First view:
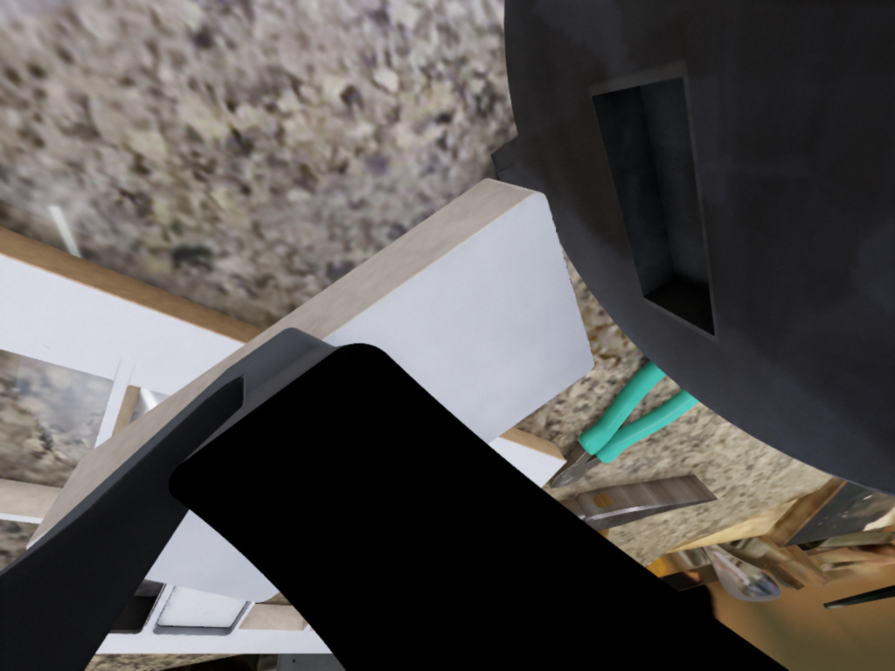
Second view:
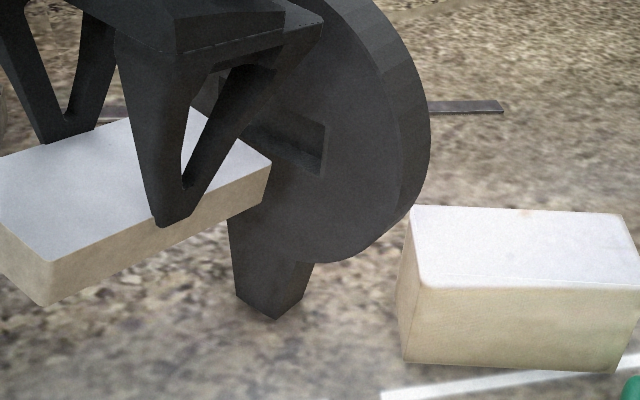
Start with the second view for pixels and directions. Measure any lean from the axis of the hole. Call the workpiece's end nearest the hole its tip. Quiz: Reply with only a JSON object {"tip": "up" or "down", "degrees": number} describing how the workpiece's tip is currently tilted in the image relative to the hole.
{"tip": "down", "degrees": 6}
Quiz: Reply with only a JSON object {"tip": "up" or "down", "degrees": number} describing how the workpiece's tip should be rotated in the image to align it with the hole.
{"tip": "up", "degrees": 6}
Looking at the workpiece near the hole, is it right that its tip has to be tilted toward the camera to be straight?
Yes
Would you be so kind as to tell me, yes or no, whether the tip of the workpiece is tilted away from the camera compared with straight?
Yes
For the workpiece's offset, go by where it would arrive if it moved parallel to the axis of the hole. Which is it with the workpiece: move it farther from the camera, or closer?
Move it closer to the camera, 2 mm.
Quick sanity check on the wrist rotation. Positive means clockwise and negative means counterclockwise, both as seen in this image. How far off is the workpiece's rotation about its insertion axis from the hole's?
7°
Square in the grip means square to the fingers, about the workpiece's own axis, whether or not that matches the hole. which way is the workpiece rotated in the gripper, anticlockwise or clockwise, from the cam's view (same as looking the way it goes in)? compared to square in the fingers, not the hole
clockwise
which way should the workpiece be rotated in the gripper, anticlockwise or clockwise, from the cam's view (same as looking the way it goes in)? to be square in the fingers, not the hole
anticlockwise
